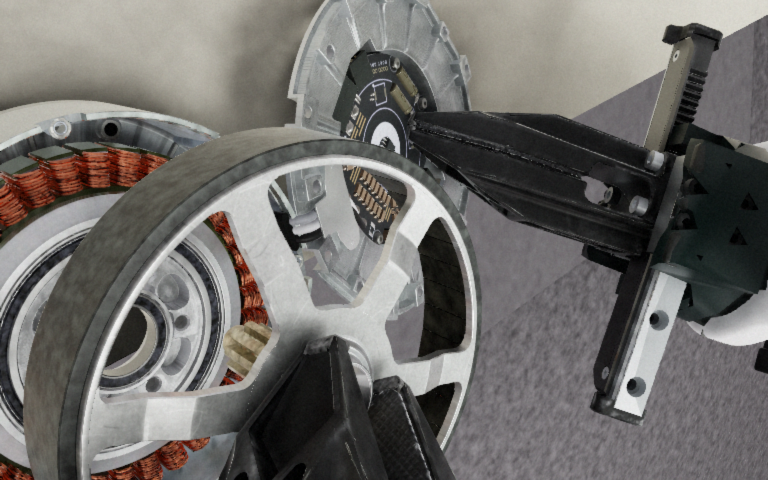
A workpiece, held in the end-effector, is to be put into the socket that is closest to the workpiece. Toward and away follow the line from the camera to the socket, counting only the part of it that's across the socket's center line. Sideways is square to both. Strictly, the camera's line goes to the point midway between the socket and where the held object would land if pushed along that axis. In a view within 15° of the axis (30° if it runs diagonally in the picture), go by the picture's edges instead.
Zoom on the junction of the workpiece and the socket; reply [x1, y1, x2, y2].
[40, 170, 320, 450]
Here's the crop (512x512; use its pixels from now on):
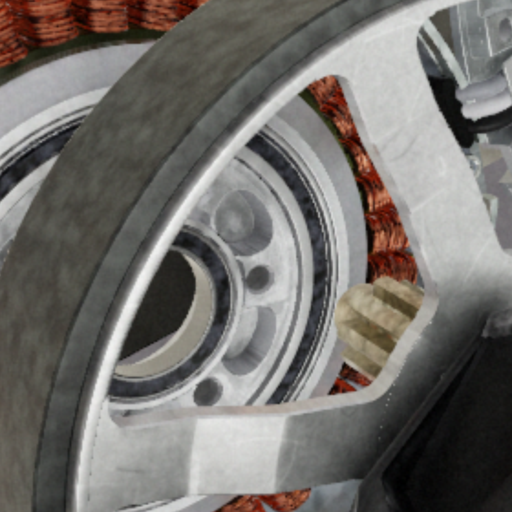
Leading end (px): x=358, y=310
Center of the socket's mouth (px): x=149, y=313
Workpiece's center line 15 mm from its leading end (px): x=438, y=360
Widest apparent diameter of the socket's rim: 140 px
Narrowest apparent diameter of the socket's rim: 115 px
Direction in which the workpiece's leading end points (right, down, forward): [-0.66, -0.24, 0.71]
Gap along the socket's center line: 23.3 mm
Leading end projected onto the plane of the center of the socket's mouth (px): x=253, y=250

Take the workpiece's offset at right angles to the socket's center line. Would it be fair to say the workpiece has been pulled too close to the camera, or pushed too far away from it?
pushed

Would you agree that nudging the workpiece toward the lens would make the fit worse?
No
